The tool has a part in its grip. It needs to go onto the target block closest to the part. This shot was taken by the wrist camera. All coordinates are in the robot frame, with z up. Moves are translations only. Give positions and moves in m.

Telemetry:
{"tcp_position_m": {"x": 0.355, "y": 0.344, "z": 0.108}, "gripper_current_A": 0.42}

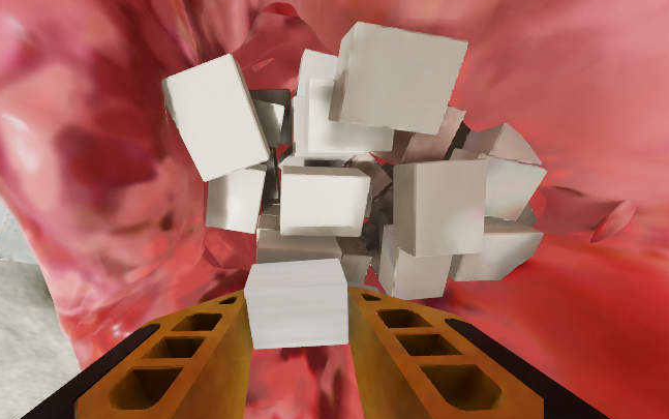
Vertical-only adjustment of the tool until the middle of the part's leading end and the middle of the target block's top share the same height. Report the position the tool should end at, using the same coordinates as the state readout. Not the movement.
{"x": 0.355, "y": 0.344, "z": 0.106}
